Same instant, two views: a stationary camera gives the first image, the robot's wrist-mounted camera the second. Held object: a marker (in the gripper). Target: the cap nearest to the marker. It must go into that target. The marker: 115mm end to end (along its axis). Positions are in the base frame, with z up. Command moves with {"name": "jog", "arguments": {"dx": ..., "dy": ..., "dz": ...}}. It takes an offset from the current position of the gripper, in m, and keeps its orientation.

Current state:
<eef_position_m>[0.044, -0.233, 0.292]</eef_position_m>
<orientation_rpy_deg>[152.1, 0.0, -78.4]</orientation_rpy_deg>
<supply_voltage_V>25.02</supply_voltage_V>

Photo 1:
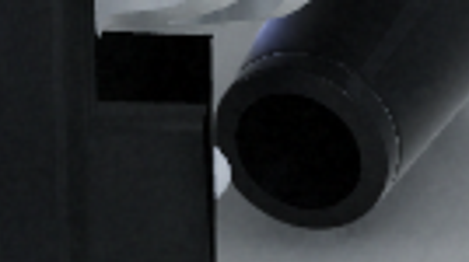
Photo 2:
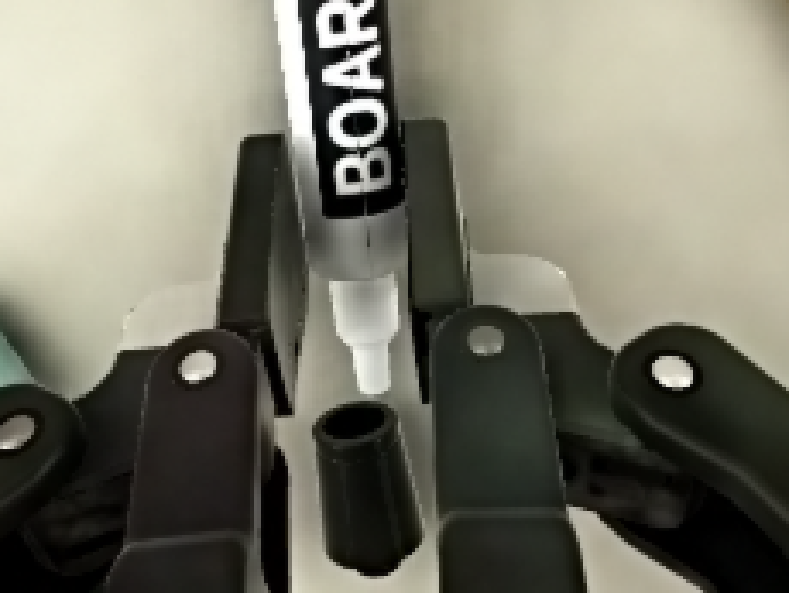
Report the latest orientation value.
[152.1, 0.0, -78.4]
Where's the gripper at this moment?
[0.044, -0.233, 0.292]
